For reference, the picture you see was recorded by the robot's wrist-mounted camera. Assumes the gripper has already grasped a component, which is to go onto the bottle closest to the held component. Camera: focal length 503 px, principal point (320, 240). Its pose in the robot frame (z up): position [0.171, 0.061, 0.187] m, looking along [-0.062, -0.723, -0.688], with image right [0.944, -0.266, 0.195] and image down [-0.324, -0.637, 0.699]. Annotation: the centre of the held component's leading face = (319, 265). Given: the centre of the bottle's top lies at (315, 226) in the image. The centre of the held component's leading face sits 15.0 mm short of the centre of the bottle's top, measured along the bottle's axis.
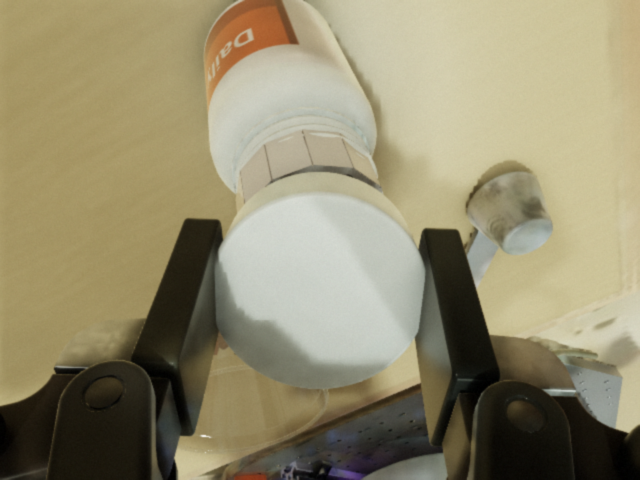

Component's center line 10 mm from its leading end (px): (318, 284)
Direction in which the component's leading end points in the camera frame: [0.01, -0.35, 0.94]
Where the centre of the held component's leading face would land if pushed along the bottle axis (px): (307, 221)
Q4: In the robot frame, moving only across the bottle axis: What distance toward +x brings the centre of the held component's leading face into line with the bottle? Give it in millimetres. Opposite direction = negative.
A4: 1.5
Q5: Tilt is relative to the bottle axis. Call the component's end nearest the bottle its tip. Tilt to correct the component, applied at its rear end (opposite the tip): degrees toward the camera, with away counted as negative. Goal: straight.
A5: -27°
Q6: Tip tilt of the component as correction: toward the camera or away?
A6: As correction, the tip should be tilted 27° toward the camera.
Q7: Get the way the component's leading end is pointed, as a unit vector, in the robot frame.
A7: [0.06, -0.46, -0.89]
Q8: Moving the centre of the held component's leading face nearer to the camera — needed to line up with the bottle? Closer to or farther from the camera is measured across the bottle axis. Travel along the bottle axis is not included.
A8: No
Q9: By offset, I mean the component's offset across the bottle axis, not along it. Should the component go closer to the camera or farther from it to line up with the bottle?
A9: Farther
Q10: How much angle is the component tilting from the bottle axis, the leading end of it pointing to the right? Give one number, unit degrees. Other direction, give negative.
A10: 6
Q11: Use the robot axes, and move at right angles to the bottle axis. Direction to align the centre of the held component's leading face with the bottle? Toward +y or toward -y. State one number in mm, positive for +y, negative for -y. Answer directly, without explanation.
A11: -2.3
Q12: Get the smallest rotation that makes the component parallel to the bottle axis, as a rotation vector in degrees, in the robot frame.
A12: [27, 4, 0]
